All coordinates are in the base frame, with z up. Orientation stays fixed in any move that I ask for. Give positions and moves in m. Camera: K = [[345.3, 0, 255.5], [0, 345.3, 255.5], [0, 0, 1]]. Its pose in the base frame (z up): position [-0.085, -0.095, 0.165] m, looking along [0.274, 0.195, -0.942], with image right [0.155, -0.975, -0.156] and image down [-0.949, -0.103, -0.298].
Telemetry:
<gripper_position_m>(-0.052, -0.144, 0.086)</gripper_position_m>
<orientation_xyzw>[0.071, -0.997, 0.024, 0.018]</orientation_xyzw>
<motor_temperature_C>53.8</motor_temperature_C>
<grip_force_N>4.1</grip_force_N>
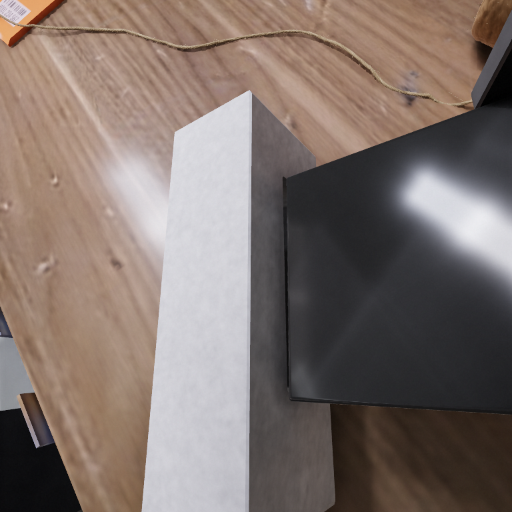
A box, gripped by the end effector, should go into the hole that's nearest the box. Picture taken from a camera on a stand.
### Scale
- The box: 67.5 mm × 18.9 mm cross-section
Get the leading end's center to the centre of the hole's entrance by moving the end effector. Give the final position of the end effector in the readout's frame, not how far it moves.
(-0.049, -0.144, 0.077)
